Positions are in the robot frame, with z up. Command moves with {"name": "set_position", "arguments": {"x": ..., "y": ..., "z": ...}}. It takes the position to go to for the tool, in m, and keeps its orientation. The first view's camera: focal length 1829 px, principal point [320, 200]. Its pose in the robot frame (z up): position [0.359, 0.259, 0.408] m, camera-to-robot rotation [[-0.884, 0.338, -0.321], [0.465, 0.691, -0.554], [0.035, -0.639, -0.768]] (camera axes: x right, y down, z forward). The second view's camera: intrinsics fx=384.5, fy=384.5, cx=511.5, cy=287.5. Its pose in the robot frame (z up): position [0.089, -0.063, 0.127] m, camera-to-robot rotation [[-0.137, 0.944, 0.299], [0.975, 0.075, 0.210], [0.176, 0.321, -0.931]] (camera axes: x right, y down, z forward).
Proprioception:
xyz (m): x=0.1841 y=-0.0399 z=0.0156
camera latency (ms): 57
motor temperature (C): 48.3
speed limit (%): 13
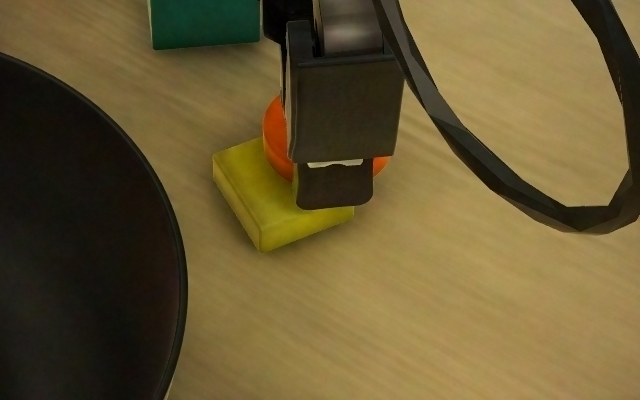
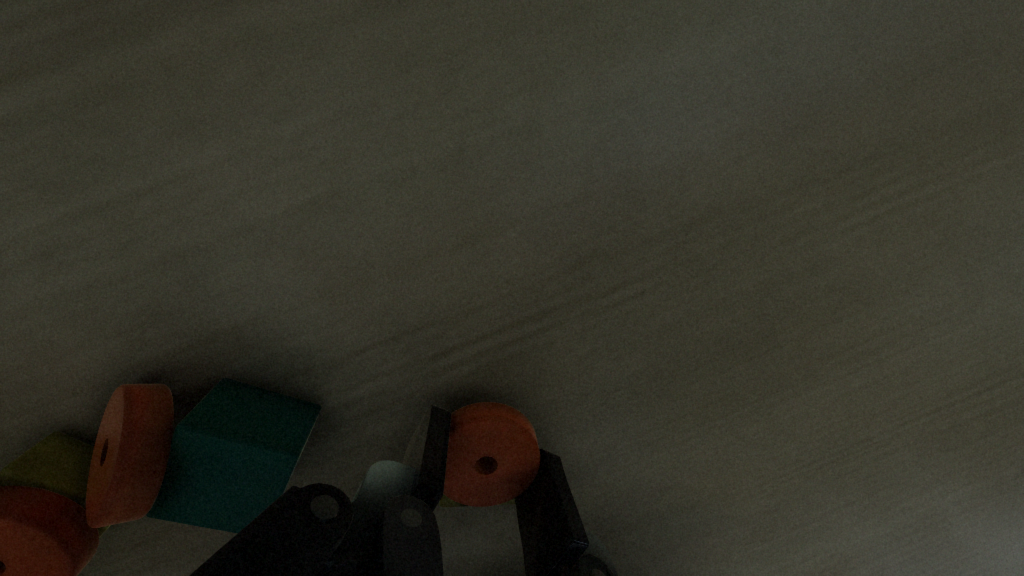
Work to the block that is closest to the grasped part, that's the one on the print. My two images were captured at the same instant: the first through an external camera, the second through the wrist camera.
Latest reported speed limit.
13%

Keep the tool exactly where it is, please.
{"name": "set_position", "arguments": {"x": 0.1841, "y": -0.0399, "z": 0.0156}}

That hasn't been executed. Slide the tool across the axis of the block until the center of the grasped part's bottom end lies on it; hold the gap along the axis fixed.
{"name": "set_position", "arguments": {"x": 0.1996, "y": -0.0377, "z": 0.0156}}
